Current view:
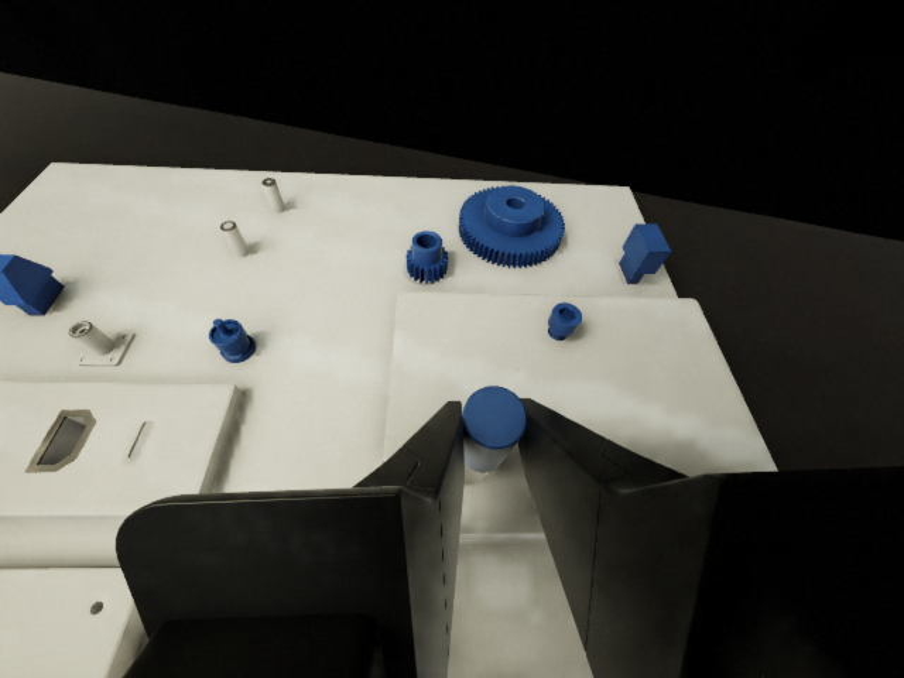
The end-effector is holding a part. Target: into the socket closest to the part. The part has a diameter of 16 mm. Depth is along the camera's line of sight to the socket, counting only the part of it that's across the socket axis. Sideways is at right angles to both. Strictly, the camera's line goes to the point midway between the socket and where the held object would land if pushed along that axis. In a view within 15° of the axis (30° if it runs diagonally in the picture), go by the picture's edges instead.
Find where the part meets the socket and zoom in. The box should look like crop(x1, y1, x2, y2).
crop(380, 340, 580, 540)
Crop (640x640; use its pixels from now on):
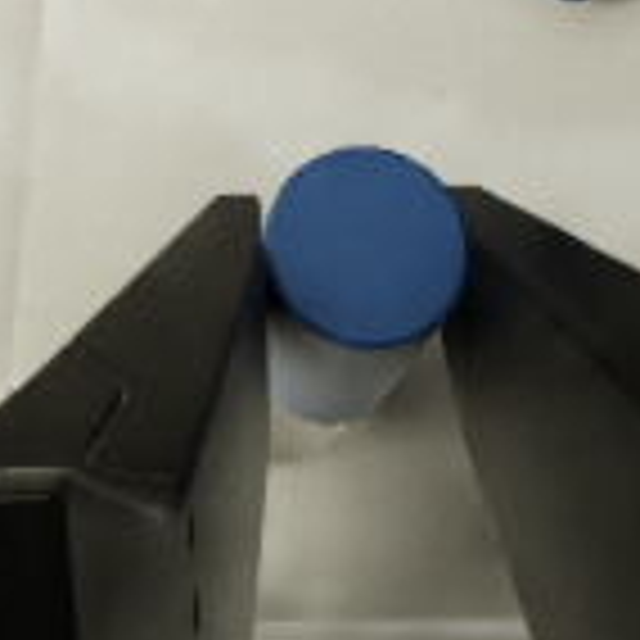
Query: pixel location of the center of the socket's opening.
(279, 386)
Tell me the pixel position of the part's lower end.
(327, 351)
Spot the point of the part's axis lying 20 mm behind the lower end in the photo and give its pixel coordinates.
(339, 316)
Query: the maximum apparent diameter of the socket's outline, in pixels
150
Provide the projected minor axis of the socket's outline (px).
142
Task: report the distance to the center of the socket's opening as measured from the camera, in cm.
14.6 cm
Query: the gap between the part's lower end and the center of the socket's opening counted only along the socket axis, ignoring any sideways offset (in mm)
3.5
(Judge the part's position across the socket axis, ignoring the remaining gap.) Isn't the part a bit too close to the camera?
No
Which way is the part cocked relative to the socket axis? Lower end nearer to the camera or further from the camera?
further
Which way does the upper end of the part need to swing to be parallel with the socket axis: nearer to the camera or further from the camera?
further
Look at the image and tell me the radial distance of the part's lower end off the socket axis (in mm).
6.1
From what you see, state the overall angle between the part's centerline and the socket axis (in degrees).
8
